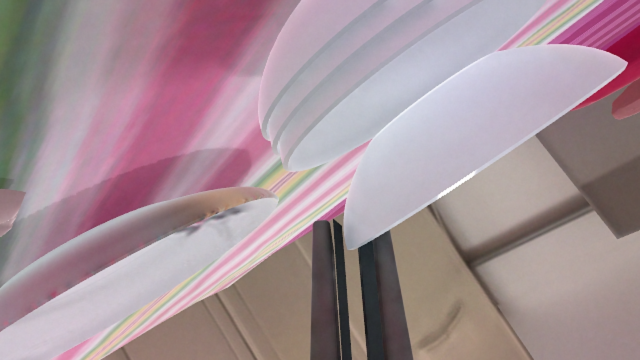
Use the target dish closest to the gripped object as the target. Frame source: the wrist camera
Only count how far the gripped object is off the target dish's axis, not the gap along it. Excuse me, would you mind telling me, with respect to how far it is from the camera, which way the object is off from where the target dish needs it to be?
Too far from the camera
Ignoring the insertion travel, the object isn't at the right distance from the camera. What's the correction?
Bring it closer to the camera.
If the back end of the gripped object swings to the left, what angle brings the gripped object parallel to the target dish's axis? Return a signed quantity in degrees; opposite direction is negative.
+1
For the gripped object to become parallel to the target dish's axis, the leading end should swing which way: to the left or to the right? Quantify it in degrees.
1° right
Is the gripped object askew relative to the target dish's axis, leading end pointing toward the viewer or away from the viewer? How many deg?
1° toward
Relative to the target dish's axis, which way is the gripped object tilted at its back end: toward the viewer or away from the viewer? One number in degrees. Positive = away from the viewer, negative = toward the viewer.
+1
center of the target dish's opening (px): [416, 84]
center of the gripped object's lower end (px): [432, 101]
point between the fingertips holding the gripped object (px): [351, 236]
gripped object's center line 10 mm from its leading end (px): [455, 133]
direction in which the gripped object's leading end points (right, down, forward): [-0.56, -0.82, 0.11]
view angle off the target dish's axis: 80°
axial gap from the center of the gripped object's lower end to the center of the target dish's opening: 5.2 mm
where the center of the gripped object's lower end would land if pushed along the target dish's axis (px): [420, 84]
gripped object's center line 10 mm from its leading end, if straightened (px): [454, 133]
